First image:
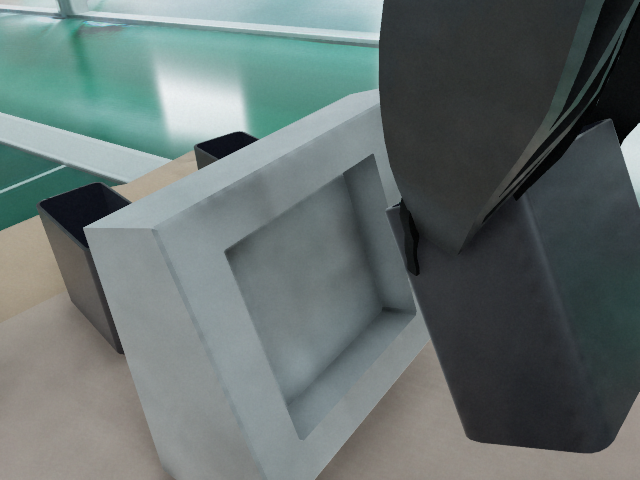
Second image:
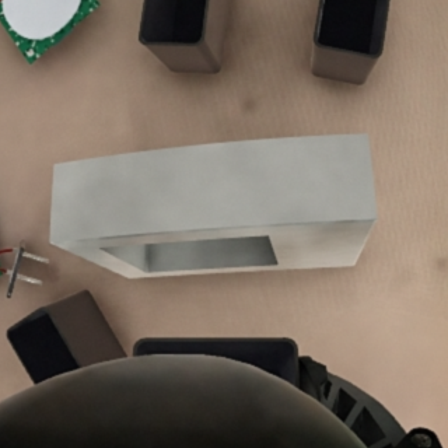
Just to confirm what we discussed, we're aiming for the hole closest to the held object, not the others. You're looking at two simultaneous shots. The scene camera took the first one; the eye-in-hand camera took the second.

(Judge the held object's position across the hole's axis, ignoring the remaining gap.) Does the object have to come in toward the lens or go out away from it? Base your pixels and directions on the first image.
in
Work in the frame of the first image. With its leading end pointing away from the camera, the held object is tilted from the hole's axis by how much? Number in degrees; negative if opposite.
7
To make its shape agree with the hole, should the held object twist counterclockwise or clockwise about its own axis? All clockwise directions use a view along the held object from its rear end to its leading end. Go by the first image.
counterclockwise
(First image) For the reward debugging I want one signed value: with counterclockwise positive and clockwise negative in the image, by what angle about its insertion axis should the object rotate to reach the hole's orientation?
9°
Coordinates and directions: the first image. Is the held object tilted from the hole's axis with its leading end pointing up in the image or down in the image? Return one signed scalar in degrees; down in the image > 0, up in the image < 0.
11
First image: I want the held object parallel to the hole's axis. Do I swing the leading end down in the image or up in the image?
up
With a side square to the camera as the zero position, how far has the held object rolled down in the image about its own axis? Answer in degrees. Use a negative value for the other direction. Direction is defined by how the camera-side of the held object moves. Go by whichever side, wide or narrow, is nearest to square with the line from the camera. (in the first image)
17
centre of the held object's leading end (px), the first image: (482, 279)
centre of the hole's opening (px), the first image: (339, 288)
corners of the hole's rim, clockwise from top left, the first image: (223, 250), (373, 152), (417, 313), (300, 443)
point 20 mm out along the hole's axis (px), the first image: (402, 294)
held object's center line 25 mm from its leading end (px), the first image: (593, 264)
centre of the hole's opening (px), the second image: (197, 256)
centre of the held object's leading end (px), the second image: (217, 354)
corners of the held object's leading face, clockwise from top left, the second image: (136, 337), (295, 337), (281, 366), (157, 367)
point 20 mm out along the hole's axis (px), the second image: (198, 307)
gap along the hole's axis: 38.1 mm
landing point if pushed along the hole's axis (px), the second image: (214, 255)
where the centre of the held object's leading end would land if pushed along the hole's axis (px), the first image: (353, 270)
